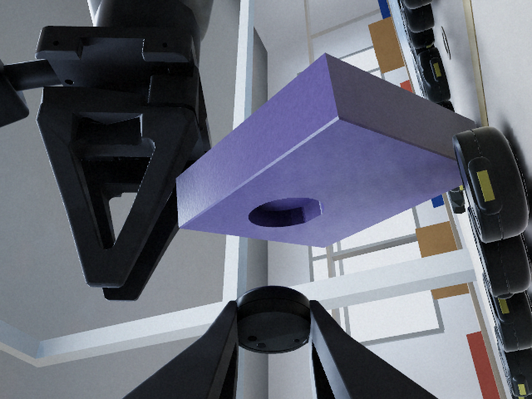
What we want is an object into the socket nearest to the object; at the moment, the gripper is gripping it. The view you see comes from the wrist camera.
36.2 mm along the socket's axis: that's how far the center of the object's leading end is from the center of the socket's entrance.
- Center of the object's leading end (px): x=271, y=302
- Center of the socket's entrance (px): x=286, y=213
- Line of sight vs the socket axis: 69°
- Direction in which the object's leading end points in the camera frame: [-0.01, -0.72, 0.70]
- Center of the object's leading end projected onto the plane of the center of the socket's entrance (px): x=260, y=210
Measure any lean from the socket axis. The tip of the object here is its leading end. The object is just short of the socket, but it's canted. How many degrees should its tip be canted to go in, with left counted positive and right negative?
+4°
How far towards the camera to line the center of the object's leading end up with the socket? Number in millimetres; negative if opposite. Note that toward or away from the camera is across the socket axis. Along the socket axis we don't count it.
-7.4
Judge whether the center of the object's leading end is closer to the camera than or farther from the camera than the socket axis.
Closer
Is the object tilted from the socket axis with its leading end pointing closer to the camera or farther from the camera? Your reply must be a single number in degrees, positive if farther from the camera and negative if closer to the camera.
21
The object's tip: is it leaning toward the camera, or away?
away
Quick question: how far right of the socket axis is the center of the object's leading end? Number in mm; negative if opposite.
-10.3
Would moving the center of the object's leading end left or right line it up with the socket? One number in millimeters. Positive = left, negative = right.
-10.3
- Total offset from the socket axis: 12.7 mm
